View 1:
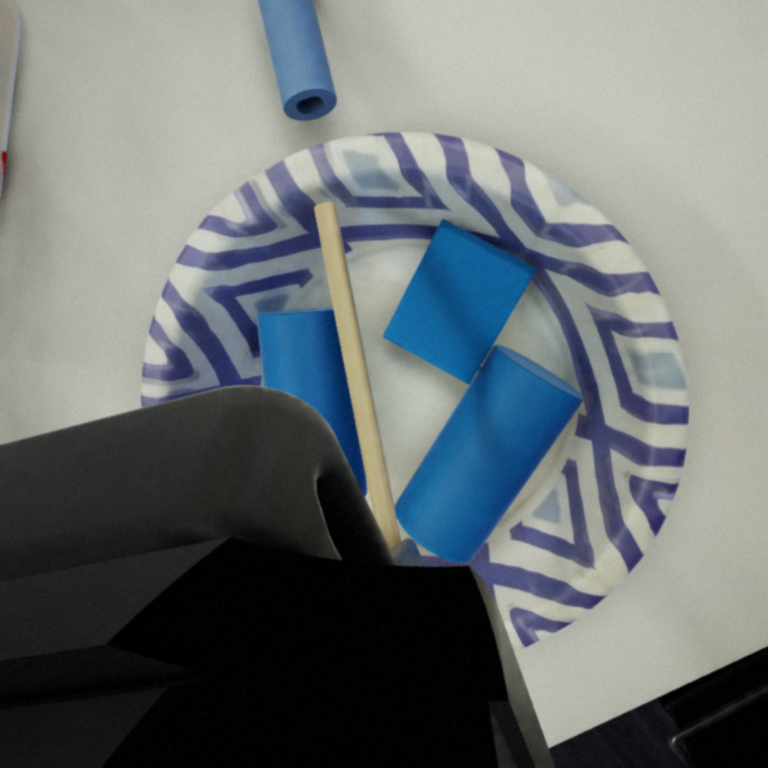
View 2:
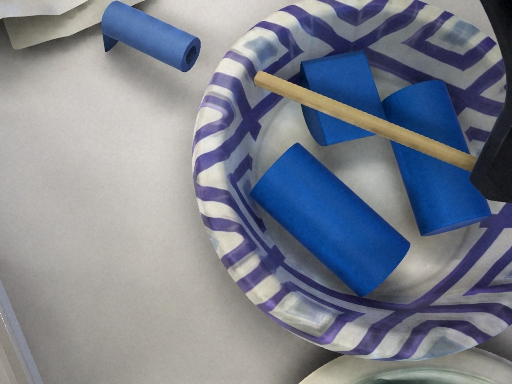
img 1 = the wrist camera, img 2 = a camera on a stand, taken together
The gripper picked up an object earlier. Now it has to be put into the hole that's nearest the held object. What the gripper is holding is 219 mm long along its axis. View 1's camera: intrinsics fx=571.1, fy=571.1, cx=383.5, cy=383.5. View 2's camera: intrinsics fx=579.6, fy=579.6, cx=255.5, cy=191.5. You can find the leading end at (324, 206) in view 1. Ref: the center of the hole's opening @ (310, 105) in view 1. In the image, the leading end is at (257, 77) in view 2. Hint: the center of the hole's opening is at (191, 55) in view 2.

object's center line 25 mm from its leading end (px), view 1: (342, 298)
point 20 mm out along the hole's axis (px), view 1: (327, 175)
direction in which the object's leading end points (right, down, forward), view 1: [-0.19, -0.97, 0.17]
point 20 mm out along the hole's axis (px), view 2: (233, 75)
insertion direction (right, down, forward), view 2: [-0.87, -0.45, 0.20]
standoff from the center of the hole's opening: 31.1 mm
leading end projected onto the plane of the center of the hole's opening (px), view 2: (188, 45)
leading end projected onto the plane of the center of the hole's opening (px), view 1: (297, 92)
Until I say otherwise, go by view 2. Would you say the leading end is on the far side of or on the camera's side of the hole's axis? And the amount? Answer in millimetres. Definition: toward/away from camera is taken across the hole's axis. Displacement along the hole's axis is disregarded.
6.8 mm to the camera's side
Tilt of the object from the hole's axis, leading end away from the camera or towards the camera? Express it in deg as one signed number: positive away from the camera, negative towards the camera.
6
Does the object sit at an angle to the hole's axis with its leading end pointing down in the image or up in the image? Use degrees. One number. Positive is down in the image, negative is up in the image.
3
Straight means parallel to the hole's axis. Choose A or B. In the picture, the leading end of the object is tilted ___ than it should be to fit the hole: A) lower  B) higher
A
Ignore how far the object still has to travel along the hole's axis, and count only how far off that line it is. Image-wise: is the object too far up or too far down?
Too far up
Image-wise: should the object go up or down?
Down
